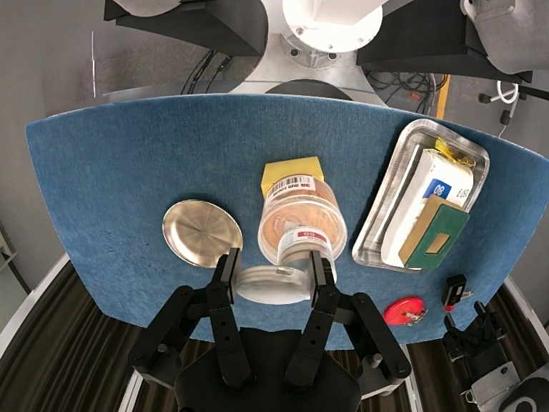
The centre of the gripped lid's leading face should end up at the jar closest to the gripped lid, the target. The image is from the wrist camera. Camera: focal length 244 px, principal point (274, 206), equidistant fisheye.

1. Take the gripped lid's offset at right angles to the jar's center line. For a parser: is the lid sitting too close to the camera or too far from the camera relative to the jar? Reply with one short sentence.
It is too close to the camera.
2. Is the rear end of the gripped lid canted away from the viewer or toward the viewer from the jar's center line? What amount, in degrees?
21 degrees away
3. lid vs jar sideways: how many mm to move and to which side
24.5 mm, right
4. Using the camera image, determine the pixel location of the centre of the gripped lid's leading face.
(273, 280)
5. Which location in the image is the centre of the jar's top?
(306, 280)
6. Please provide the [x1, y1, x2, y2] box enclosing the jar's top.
[276, 258, 336, 299]
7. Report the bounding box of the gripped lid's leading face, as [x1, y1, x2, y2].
[237, 264, 310, 292]
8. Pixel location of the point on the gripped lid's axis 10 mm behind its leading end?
(273, 293)
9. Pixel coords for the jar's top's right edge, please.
(336, 279)
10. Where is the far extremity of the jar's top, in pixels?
(305, 299)
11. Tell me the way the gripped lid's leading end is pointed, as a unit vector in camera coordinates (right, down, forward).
[0.05, -0.77, 0.64]
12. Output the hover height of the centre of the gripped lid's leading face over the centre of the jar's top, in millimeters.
14.0
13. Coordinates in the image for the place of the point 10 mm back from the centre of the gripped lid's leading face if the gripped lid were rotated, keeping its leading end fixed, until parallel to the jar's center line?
(272, 291)
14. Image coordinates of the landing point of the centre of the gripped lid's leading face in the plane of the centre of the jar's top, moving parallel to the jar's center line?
(274, 267)
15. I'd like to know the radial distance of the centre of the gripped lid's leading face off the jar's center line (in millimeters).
28.9
